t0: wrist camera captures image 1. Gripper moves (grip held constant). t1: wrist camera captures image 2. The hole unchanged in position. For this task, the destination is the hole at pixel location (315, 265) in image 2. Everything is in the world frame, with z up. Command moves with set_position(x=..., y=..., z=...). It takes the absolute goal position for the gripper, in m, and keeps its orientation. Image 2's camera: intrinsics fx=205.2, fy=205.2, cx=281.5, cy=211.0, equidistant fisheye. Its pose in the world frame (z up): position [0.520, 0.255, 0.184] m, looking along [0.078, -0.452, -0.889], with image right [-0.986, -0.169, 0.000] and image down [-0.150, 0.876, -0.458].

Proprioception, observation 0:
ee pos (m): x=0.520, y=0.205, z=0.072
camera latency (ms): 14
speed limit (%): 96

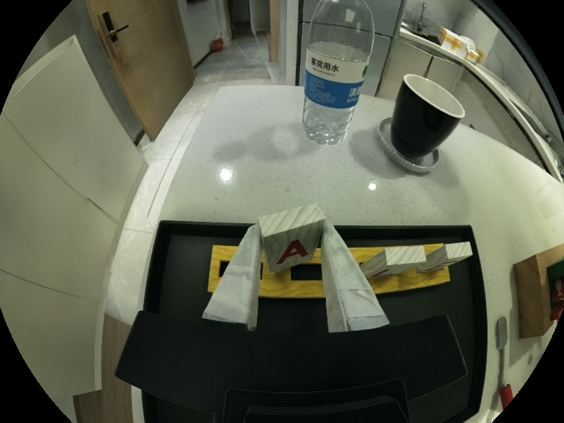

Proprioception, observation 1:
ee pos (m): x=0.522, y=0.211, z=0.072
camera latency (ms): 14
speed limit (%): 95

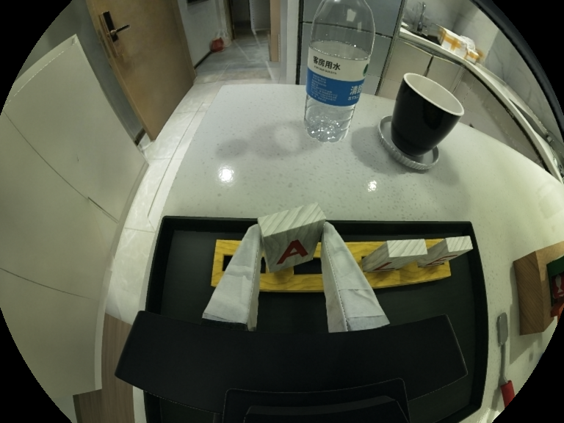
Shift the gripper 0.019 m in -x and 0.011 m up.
set_position(x=0.503, y=0.211, z=0.083)

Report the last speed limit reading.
95%

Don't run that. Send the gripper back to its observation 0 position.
set_position(x=0.520, y=0.205, z=0.072)
